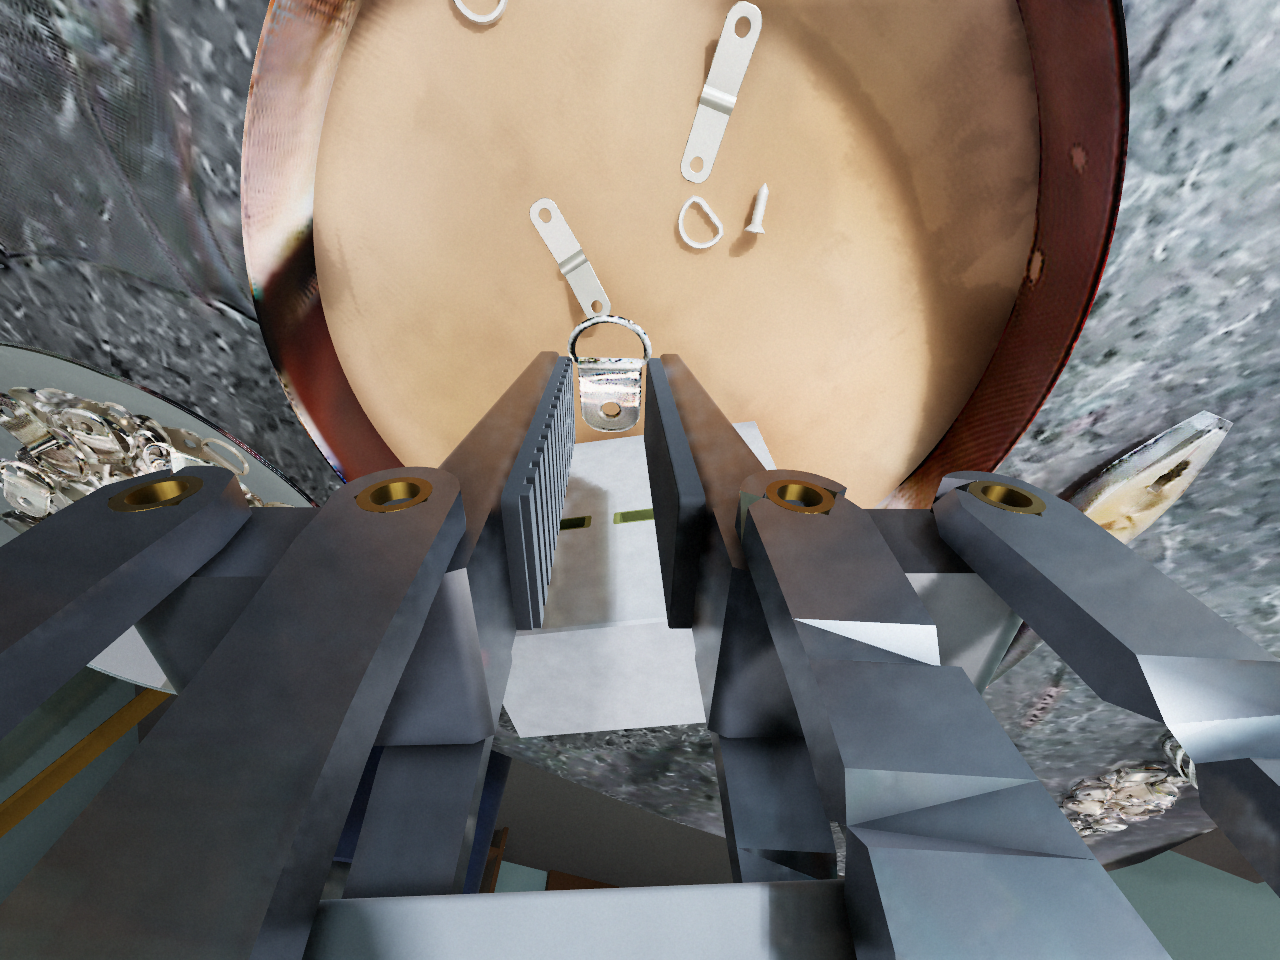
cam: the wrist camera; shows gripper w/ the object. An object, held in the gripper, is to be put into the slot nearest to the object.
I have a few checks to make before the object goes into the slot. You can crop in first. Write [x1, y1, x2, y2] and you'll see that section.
[420, 250, 800, 630]
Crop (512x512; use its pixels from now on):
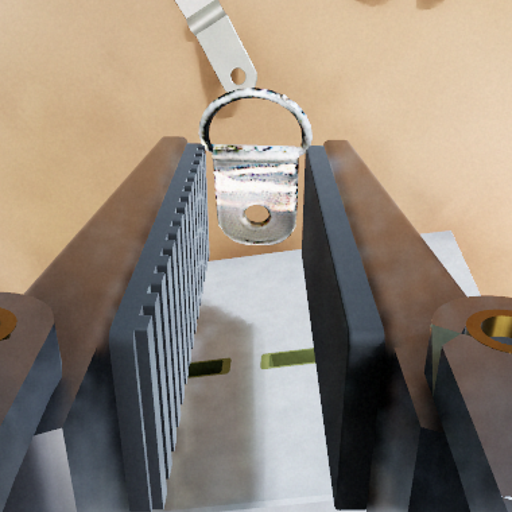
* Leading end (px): (257, 244)
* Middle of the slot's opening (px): (307, 356)
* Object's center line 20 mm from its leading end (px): (255, 148)
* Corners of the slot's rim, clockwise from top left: (269, 354), (346, 345), (347, 358), (268, 367)
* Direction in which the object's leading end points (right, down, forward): [-0.03, 0.71, 0.70]
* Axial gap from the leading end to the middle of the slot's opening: 26.9 mm
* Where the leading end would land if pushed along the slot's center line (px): (280, 358)
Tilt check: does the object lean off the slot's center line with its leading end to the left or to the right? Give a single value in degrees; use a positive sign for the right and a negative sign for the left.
-8
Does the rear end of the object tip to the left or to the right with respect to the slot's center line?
Right
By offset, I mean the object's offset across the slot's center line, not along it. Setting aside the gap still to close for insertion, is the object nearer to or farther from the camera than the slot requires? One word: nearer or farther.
farther
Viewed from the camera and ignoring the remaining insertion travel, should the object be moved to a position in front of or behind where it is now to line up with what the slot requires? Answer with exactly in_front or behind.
in_front
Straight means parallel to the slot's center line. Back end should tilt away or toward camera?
away
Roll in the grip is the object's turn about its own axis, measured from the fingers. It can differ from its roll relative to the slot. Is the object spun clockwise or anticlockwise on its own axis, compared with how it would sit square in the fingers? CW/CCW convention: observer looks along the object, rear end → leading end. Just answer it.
Clockwise
